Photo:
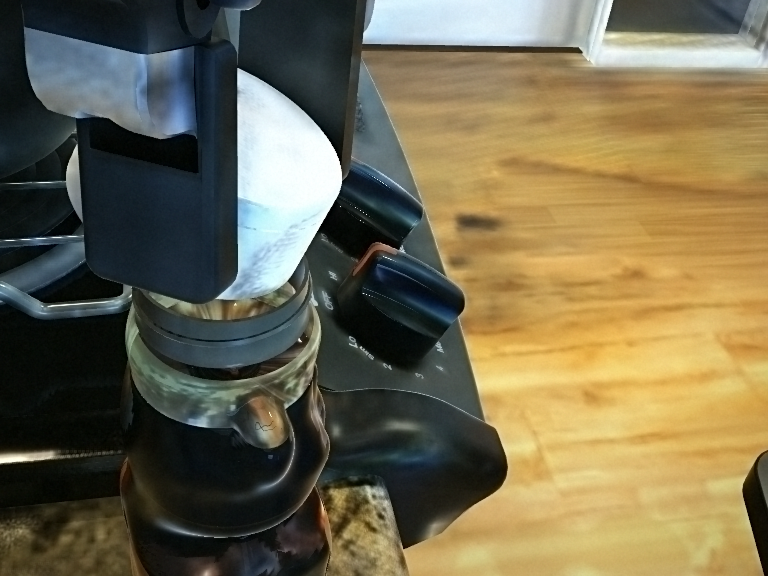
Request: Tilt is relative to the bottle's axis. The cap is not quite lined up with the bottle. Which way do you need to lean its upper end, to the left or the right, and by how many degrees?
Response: To the left, 24°
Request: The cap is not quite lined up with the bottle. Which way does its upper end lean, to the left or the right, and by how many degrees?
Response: To the right, 24°
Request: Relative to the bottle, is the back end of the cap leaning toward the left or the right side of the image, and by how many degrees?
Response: Toward the right side, 24 degrees
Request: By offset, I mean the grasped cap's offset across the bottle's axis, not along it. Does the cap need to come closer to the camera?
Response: No.
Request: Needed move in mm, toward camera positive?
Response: -9.6 mm
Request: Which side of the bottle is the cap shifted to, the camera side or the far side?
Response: The camera side, 9.6 mm.
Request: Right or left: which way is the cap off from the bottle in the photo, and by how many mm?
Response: Left, 5.9 mm
